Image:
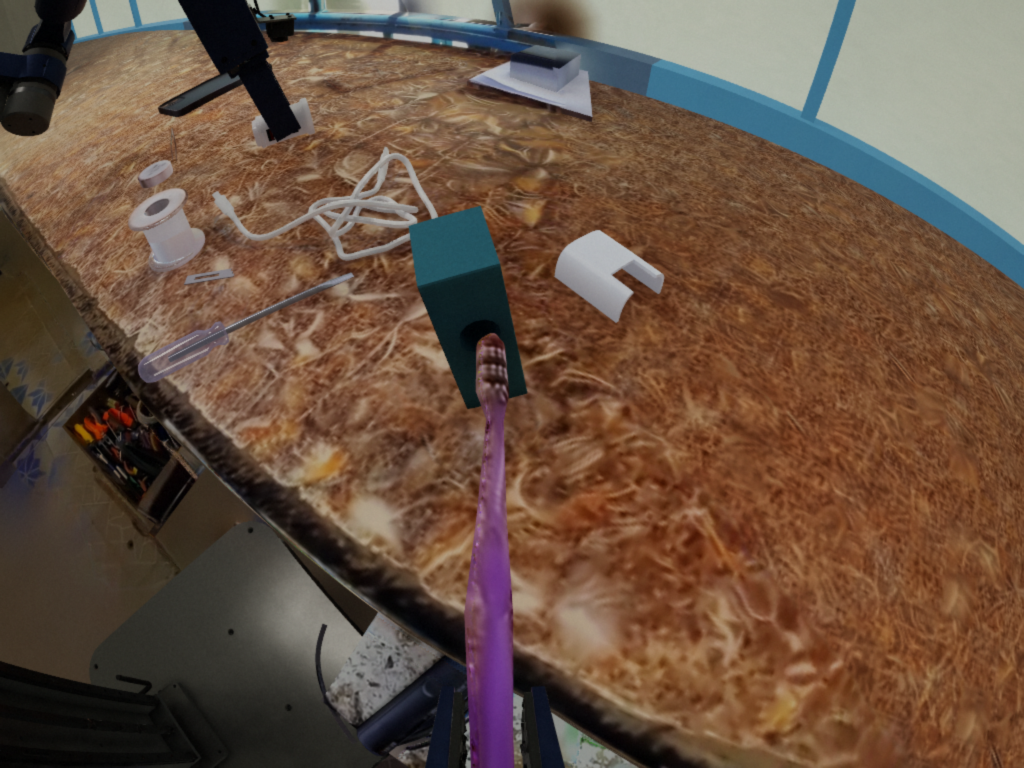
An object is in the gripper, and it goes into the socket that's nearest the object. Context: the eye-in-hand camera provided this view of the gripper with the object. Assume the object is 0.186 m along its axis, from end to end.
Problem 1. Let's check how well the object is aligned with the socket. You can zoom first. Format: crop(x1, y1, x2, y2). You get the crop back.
crop(410, 280, 600, 470)
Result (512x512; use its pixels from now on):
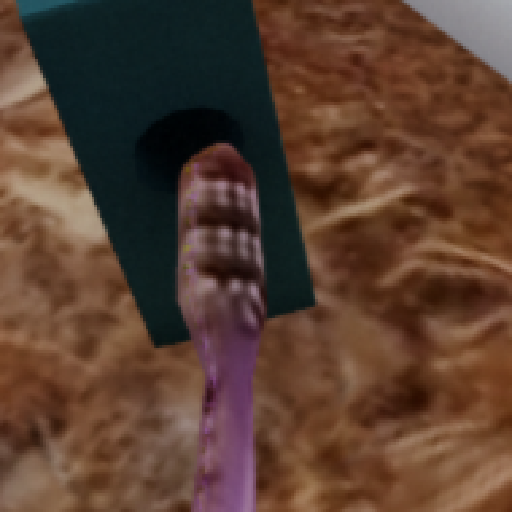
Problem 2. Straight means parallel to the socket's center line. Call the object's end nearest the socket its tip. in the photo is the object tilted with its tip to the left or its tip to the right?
right
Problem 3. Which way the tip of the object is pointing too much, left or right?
It points too much to the right.
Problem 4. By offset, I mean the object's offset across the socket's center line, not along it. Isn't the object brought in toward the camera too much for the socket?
Yes
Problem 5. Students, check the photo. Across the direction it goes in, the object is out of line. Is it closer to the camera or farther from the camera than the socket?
Closer
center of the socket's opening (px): x=186, y=151
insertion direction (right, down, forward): [-0.23, -0.79, 0.56]
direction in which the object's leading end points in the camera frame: [-0.02, -0.83, 0.56]
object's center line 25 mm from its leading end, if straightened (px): x=254, y=289
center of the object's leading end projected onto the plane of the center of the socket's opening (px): x=212, y=137
